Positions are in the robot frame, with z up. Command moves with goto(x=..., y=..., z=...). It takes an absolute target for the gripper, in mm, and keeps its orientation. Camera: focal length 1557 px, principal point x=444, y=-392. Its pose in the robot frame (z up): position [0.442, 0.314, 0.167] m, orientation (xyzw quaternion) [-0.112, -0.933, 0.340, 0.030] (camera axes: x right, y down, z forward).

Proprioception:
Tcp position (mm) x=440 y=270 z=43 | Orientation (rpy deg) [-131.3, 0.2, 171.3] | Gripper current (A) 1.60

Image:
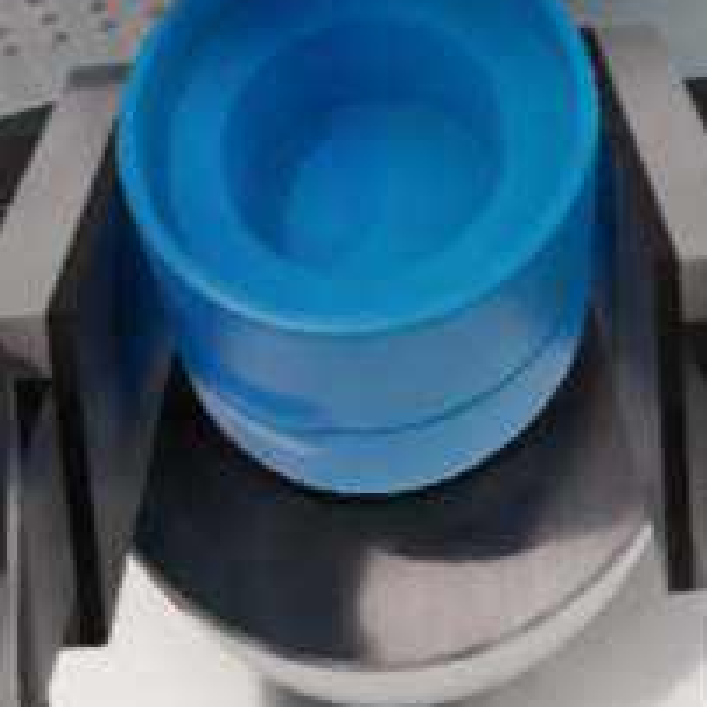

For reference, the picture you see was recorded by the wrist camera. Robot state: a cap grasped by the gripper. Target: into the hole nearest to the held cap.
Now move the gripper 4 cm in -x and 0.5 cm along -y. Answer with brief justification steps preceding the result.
Now at x=440 y=270 z=43
Move by x=-40 y=-5 z=0
x: 440 - 40 = 400
y: 270 - 5 = 265
z: 43 + 0 = 43
=> goto(x=400, y=265, z=43)

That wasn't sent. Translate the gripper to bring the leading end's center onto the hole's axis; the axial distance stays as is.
goto(x=440, y=266, z=43)

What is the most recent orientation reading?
[-131.3, 0.2, 171.3]
